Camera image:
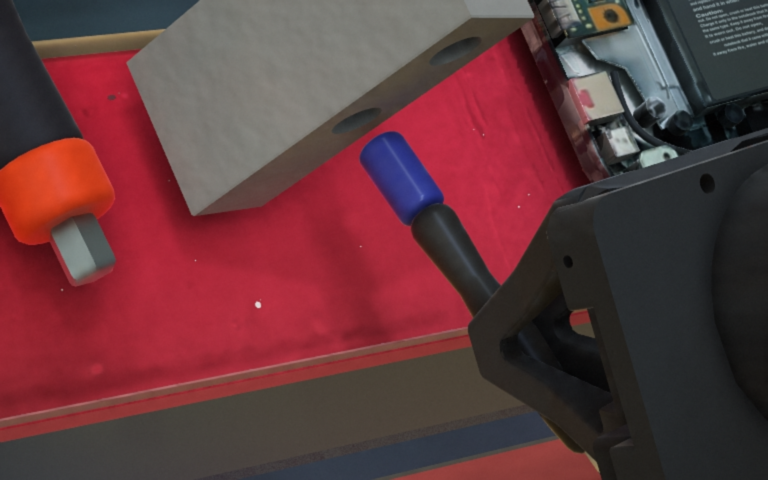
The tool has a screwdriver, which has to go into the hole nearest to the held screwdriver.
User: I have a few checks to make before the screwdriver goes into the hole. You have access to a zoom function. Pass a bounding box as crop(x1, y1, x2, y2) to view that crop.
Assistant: crop(250, 30, 500, 280)
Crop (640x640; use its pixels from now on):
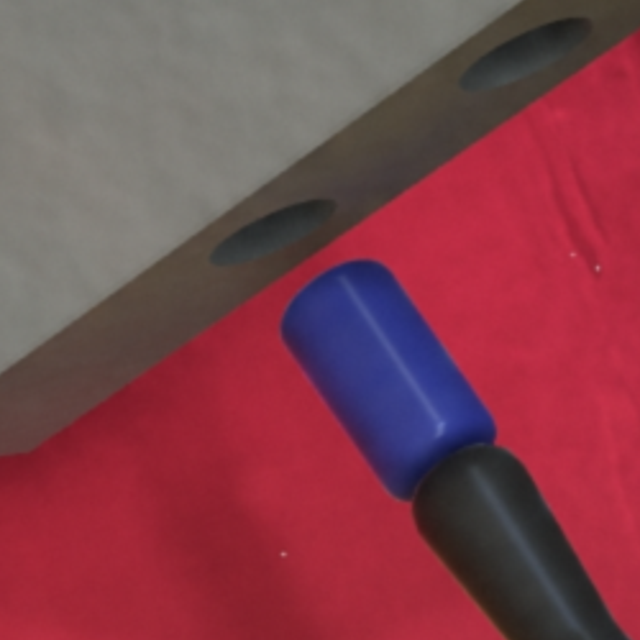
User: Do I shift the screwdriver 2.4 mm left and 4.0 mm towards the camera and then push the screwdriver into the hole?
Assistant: No. Tilt the screwdriver's back end 10° left and 12° away from the camera, pivoting on its leading end. Then make that move, and guide it straight in.
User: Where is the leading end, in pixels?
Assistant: (327, 294)
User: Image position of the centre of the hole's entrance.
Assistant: (273, 232)
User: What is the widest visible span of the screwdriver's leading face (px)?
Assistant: 128 px
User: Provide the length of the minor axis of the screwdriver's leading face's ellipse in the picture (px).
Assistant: 55 px
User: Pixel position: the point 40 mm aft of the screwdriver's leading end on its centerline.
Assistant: (538, 591)
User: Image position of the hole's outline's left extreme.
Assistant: (209, 261)
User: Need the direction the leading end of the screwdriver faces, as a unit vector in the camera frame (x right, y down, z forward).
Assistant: [-0.53, -0.76, 0.38]
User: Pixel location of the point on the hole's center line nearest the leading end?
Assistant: (302, 296)
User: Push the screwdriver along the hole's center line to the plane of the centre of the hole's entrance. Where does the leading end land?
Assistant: (298, 231)
